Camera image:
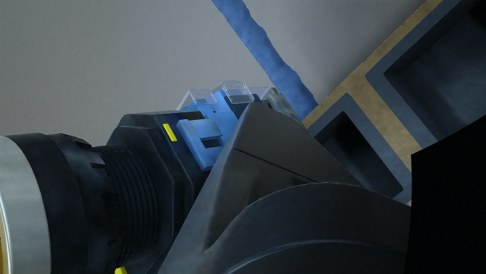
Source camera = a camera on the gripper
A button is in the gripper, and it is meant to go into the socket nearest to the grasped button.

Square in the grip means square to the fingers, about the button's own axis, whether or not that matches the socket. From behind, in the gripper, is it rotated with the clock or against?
with
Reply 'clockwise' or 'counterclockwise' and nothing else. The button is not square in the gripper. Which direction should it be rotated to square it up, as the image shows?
counterclockwise
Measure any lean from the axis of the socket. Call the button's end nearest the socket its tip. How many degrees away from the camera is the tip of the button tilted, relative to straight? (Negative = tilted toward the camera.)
-10°
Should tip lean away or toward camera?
away
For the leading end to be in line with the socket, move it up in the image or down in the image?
Down
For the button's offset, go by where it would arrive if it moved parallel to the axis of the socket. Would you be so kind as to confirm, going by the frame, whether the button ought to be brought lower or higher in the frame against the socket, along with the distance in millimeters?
Lower, 7 mm
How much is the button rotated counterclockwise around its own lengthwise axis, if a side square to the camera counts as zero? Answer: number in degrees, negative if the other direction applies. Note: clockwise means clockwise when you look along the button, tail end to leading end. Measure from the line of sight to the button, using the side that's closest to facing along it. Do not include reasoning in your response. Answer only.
28
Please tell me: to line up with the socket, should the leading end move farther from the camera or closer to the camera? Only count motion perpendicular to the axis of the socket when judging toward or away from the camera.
Farther
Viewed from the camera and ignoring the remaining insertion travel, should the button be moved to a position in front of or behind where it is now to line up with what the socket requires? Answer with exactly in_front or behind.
behind
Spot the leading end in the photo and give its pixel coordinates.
(266, 171)
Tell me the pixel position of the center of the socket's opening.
(326, 187)
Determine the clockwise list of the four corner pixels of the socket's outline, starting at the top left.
(261, 185), (343, 109), (404, 189), (311, 260)
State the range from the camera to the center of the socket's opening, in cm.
15.4 cm
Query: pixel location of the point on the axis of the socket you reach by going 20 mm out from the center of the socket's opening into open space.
(289, 197)
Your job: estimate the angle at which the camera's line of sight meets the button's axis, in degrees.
45 deg
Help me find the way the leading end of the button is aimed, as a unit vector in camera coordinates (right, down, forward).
[0.72, -0.10, 0.69]
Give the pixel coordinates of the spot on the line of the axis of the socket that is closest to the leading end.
(261, 205)
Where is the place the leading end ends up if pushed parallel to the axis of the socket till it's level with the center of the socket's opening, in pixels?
(331, 159)
